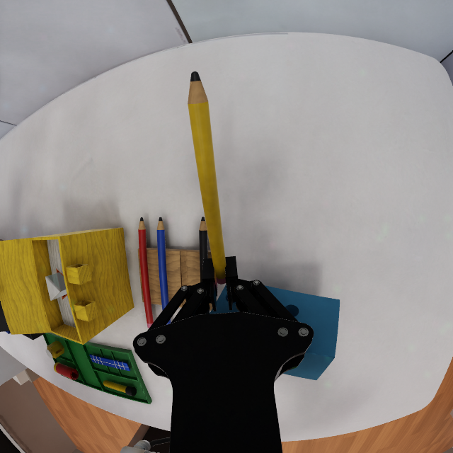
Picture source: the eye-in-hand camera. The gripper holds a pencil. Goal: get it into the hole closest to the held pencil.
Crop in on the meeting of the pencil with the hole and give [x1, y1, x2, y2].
[190, 240, 290, 340]
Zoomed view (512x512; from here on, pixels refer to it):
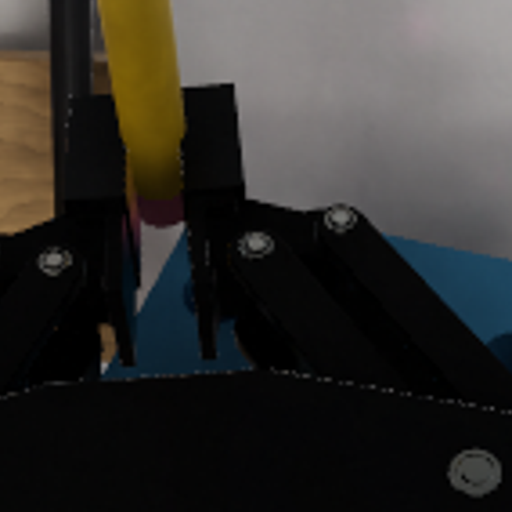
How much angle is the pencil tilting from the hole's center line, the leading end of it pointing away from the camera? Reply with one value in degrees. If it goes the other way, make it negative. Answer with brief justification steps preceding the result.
If it were straight, the pencil would be seen about 44° from end-on
It's seen about 35° from end-on
Its tail end leans 44 - 35 = 9° towards the camera, so its leading end points away from the camera
So: 9
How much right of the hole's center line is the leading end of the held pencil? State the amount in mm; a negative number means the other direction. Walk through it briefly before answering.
Leading end at (164, 205), hole at (219, 292)
Gap along the axis ≈ 25.2 mm
Pushed straight in, it lands at (179, 314)
Its miss has a component of 42.5 px left
Scale that way ≈ 6.37 px/mm
Offset = 42.5 / 6.37 = 6.7 mm
So: -6.7
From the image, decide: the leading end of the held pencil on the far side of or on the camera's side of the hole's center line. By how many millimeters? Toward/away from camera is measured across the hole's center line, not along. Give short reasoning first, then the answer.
Leading end at (164, 205), hole at (219, 292)
Gap along the axis ≈ 25.2 mm
Pushed straight in, it lands at (179, 314)
Its miss has a component of 17.2 px towards the camera
Scale that way ≈ 4.93 px/mm
Offset = 17.2 / 4.93 = 3.5 mm
So: Camera's side, 3.5 mm
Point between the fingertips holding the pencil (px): (158, 125)
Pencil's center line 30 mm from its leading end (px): (143, 61)
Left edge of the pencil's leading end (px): (134, 208)
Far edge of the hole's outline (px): (215, 264)
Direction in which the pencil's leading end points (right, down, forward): [0.07, 0.75, 0.65]
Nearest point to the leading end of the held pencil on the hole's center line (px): (209, 182)
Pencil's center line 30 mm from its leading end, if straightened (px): (141, 38)
